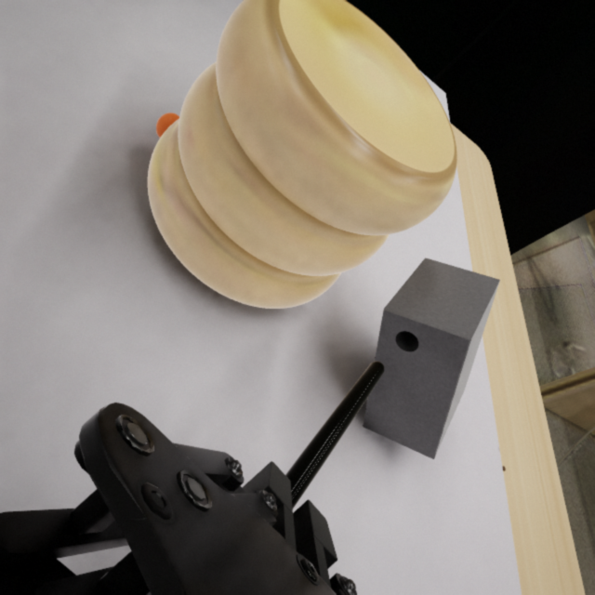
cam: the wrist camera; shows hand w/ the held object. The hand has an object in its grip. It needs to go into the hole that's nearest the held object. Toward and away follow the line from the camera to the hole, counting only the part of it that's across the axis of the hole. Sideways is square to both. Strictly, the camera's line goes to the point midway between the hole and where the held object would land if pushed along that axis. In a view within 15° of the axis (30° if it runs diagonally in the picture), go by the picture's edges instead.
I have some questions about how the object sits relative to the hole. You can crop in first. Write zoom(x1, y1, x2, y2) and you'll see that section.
zoom(320, 280, 460, 420)
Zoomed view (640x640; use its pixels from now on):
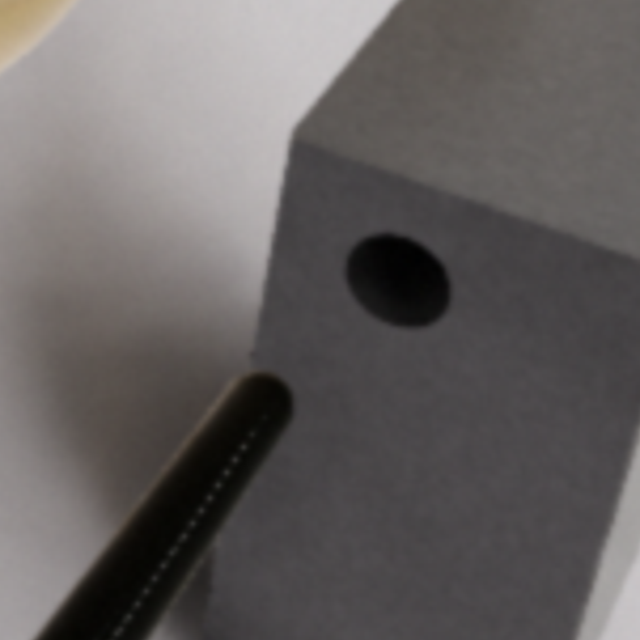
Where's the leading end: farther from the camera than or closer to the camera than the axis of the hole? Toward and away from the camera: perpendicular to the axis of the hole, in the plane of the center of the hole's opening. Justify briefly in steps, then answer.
Leading end at [273, 387], hole at [397, 281]
Gap along the axis ≈ 25.0 mm
Pushed straight in, it lands at [382, 231]
Its miss has a component of 33.6 px closer to the camera
Scale that way ≈ 8.94 px/mm
Offset = 33.6 / 8.94 = 3.8 mm
Answer: Closer
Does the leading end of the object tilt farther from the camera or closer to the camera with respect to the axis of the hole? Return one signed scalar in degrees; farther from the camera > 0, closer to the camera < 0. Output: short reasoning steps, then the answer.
If it were straight, the object would be seen about 42° from end-on
It's seen about 42° from end-on
Its tail end leans 42 - 42 = 0°
Answer: 0
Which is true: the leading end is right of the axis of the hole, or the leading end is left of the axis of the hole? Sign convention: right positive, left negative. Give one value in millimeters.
-3.5
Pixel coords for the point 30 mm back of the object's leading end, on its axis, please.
[107, 620]
